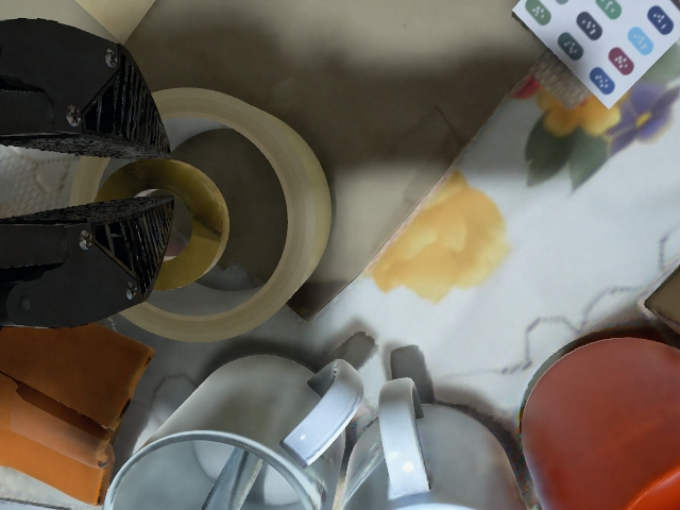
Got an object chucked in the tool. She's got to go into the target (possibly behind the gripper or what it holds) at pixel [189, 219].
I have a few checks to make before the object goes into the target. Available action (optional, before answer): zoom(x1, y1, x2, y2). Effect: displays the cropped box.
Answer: zoom(0, 30, 370, 400)
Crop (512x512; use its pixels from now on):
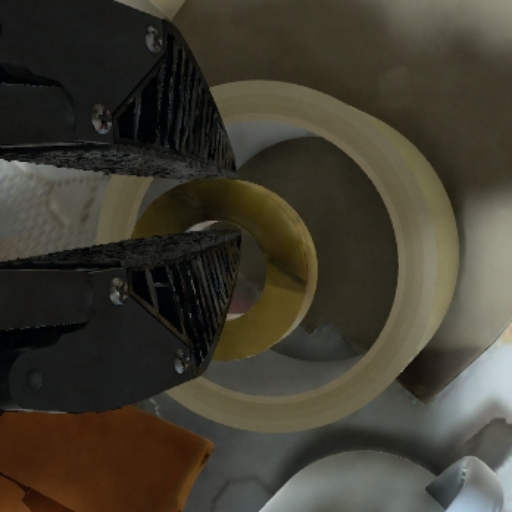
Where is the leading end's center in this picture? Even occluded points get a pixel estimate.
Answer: (232, 267)
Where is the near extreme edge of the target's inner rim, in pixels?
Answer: (396, 236)
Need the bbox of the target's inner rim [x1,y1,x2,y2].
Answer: [132, 120, 398, 396]
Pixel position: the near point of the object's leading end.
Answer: (316, 250)
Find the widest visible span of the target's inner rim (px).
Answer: 279
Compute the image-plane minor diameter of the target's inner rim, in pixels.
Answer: 260
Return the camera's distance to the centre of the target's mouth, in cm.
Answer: 21.4 cm
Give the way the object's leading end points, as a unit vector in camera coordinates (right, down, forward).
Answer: [0.05, -0.15, 0.99]
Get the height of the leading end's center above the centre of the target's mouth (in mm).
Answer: 4
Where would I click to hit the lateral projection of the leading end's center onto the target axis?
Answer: (257, 263)
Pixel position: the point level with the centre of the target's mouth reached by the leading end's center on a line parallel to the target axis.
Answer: (238, 266)
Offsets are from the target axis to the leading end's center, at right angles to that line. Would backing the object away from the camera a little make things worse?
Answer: Yes
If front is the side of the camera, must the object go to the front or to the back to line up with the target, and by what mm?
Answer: To the front, 7 mm.
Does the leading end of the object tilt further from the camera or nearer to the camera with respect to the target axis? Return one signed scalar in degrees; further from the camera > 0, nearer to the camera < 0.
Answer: 4
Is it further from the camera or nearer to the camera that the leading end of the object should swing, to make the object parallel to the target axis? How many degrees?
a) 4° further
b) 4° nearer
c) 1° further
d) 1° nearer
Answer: b
